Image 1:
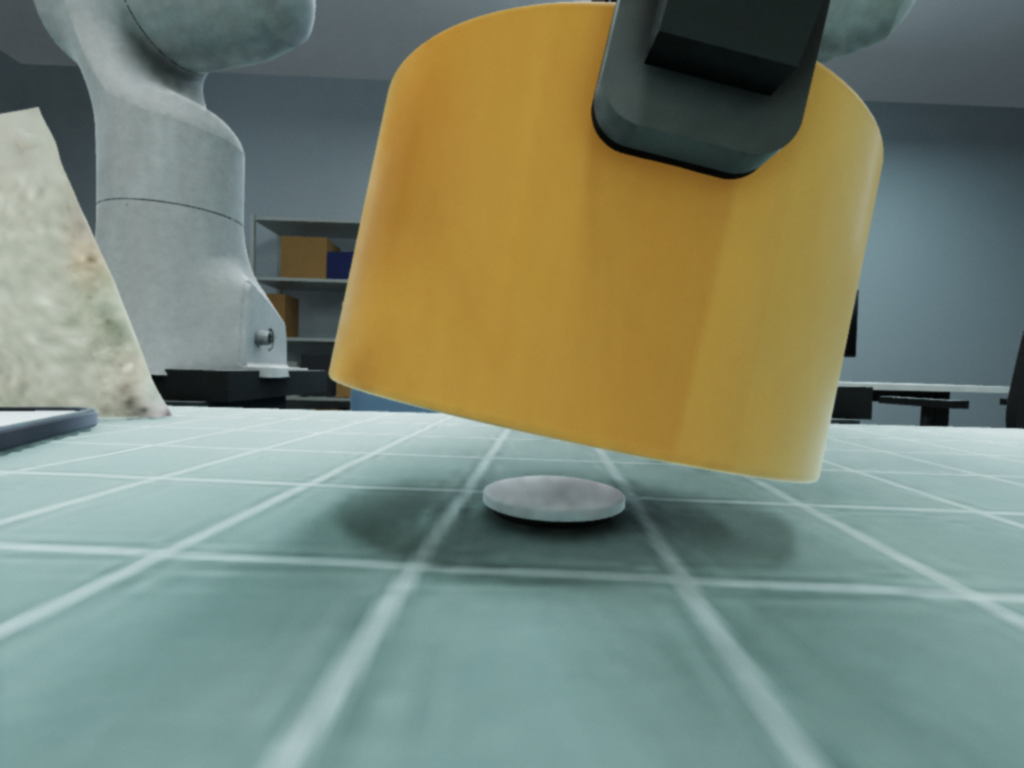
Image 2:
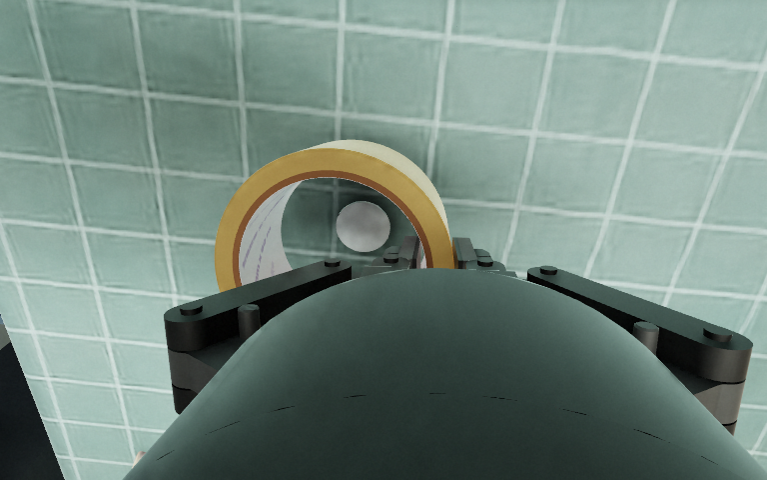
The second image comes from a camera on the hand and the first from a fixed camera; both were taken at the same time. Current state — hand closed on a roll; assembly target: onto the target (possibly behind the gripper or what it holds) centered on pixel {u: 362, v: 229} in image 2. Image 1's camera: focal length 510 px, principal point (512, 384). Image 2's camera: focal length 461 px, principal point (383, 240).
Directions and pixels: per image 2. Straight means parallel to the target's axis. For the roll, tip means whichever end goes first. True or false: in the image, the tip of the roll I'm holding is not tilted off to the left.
True
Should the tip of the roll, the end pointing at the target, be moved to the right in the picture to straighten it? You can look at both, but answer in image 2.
No
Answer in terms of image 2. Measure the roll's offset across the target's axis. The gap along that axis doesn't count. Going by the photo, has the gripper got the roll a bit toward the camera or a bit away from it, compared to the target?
A bit toward the camera, 0.6 mm.
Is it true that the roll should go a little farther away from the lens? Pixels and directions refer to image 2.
Yes
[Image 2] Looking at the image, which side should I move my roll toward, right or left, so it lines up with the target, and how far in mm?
Right, 3.8 mm
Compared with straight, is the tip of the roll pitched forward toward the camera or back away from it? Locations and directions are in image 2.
The tip is pitched back away from the camera.
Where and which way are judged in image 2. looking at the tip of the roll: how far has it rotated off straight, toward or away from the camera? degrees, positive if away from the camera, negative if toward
+9.6°
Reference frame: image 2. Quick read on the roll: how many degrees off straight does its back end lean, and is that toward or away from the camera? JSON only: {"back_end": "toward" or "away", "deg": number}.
{"back_end": "toward", "deg": 9.6}
